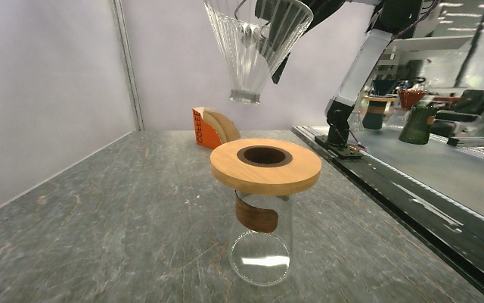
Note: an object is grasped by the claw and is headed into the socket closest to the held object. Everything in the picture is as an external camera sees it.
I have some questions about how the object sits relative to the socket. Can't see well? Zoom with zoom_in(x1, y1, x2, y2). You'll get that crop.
zoom_in(130, 10, 340, 220)
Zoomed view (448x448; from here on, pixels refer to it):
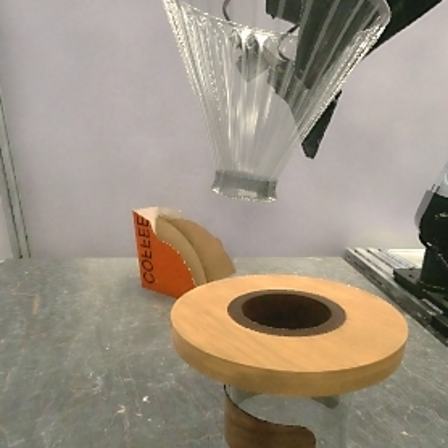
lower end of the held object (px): (243, 195)
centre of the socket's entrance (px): (285, 309)
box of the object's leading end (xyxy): [210, 188, 276, 203]
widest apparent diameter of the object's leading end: 67 px
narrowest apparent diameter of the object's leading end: 9 px
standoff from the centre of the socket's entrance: 56 mm
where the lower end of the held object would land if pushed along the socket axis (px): (241, 300)
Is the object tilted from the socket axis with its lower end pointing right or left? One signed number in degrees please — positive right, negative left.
-8
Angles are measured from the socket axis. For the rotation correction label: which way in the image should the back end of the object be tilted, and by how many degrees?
Left, 8°
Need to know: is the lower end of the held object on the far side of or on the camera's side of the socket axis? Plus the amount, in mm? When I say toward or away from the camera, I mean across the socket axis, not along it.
far side, 10 mm
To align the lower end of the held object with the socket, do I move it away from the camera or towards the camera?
towards
